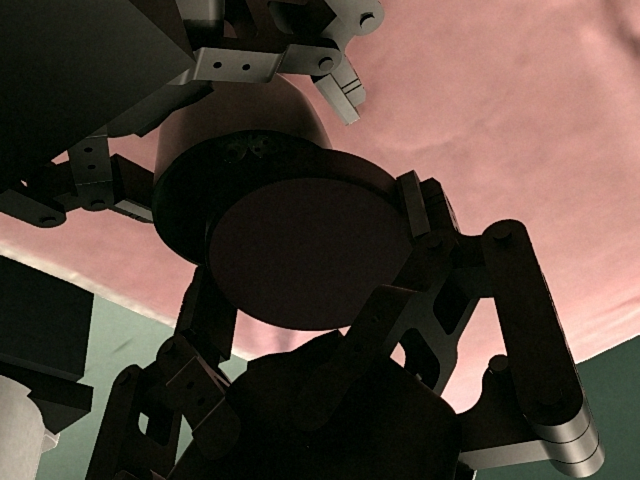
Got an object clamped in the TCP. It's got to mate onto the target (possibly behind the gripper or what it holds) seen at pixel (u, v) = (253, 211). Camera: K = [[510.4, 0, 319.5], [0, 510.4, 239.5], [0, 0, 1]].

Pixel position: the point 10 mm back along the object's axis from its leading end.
(312, 257)
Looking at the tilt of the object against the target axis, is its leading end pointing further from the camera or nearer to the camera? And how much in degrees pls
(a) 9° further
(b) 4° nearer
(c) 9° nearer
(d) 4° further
a
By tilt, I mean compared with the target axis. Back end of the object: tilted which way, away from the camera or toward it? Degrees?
Toward the camera, 9°
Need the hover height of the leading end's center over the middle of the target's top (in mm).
10.9 mm
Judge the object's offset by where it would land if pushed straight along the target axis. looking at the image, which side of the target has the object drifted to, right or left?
right
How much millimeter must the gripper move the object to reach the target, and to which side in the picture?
20.5 mm to the left
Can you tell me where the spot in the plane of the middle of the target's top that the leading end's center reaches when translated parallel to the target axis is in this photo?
(307, 221)
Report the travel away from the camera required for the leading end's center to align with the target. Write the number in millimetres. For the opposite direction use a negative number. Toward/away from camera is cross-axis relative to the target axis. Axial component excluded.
-11.2
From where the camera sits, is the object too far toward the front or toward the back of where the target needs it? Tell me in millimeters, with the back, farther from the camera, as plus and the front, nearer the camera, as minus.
+11.2 mm
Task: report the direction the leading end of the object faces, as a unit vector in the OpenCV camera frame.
[-0.01, -0.64, 0.77]
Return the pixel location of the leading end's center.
(312, 240)
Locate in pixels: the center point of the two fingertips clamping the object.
(310, 229)
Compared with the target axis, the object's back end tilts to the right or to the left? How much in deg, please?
Left, 10°
